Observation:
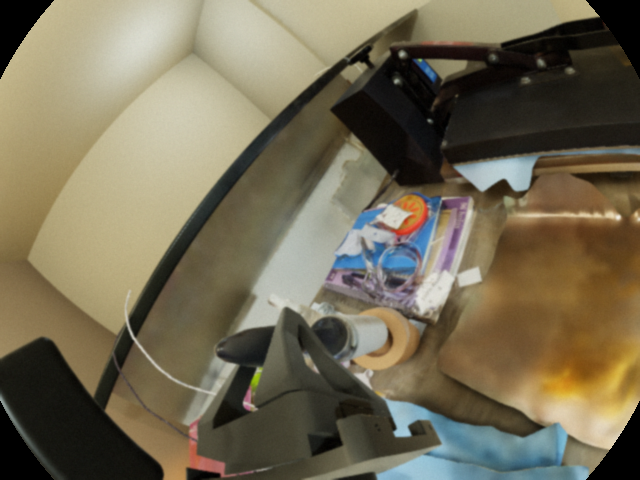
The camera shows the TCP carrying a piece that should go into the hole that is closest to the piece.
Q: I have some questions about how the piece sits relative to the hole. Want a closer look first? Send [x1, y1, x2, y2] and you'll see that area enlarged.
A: [280, 280, 400, 400]
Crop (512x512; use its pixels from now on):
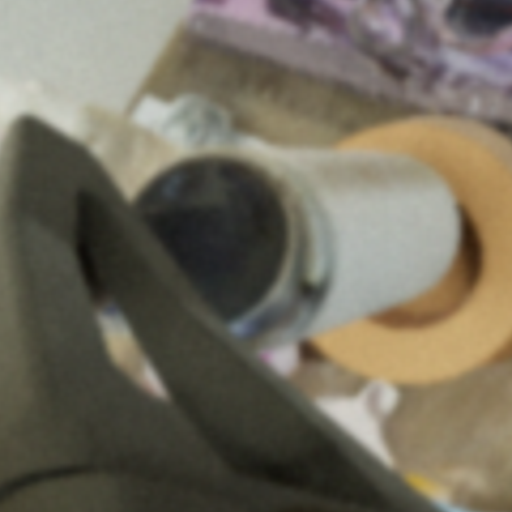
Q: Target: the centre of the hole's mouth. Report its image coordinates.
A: [405, 257]
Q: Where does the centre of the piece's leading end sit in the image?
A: [385, 227]
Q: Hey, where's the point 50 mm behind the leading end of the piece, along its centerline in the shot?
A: [319, 239]
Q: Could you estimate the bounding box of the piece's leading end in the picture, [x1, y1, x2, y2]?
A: [313, 151, 461, 303]
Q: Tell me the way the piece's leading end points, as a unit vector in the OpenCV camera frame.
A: [0.48, 0.29, 0.83]
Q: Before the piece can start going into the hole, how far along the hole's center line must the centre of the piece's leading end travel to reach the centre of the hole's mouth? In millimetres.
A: Can't tell exactly from this far: roughly 0 to 20 mm. A closer look would help.
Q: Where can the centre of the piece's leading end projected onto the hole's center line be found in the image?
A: [399, 262]
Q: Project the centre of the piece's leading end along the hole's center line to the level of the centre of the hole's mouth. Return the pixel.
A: [391, 223]
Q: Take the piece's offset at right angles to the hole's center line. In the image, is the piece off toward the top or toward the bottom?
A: Top
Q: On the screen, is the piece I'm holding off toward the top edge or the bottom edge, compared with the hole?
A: top
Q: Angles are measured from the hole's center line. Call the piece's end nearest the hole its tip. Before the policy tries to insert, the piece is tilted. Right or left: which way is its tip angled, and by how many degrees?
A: Right, 4 degrees
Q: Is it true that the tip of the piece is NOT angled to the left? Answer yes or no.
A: yes
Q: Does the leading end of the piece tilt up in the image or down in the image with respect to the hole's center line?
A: down
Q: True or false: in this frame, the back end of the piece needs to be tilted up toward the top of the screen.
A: False
